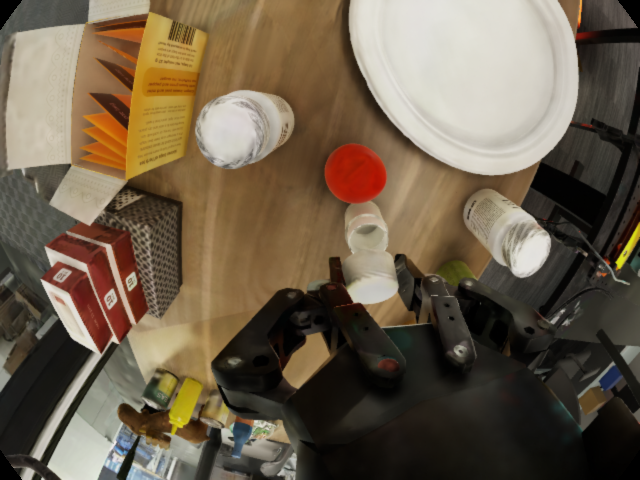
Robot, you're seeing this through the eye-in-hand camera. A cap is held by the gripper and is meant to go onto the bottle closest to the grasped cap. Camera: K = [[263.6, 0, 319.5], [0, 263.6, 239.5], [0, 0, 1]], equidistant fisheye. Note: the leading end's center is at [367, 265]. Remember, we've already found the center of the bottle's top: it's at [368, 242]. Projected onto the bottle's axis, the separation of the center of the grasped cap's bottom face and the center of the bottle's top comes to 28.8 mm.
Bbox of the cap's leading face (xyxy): [341, 248, 393, 279]
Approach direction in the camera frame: [0.07, -0.47, 0.88]
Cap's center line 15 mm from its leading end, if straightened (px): [370, 279]
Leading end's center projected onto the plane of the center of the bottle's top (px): [364, 242]
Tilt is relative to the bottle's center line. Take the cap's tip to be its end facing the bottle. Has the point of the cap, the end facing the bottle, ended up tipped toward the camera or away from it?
Toward the camera
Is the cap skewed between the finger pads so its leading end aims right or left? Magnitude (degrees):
1 degree left
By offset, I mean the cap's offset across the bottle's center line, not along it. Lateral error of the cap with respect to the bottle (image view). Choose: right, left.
Left
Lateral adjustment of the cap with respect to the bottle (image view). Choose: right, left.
Right
